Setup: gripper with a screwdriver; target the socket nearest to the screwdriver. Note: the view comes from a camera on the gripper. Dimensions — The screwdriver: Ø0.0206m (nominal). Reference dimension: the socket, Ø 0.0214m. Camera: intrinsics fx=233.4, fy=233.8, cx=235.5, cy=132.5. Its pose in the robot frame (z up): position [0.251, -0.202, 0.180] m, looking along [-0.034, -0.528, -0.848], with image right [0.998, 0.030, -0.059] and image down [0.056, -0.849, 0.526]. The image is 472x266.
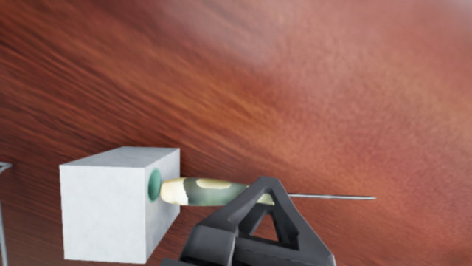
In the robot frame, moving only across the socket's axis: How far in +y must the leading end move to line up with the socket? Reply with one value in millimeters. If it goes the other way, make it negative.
12

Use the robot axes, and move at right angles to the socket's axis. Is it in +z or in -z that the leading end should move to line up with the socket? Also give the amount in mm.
+z, 6 mm

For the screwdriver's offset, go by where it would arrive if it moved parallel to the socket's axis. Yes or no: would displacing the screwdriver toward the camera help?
Yes

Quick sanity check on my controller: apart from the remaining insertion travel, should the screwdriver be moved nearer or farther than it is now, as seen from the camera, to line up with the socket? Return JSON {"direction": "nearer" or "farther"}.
{"direction": "nearer"}

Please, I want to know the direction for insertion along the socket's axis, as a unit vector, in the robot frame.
[-1.00, -0.03, 0.00]

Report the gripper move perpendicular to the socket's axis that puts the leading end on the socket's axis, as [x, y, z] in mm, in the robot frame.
[-0.4, 11.6, 6.4]

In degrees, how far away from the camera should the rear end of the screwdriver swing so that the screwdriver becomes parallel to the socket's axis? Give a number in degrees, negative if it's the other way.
-1
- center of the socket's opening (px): (154,185)
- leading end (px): (161,190)
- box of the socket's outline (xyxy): [148, 169, 160, 200]
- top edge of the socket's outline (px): (156,169)
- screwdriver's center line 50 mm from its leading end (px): (227,192)
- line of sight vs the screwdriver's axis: 71°
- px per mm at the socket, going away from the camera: 0.5
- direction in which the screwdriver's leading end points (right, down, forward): [-1.00, -0.02, 0.04]
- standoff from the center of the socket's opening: 1 mm
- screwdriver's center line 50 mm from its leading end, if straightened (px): (227,193)
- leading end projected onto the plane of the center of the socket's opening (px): (160,190)
